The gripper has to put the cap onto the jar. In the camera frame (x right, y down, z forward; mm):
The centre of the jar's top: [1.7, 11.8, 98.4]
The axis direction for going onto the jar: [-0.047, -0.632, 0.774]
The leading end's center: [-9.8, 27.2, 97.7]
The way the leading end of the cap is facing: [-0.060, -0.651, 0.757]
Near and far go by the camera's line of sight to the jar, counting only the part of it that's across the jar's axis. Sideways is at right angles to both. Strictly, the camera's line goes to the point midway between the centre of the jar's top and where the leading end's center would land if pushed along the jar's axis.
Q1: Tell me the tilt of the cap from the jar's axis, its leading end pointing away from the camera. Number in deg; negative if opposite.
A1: -1
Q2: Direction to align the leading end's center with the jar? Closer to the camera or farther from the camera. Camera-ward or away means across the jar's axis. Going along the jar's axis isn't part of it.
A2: closer
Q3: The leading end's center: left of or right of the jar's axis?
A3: left
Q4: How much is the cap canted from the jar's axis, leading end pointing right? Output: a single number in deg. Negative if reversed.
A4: -1
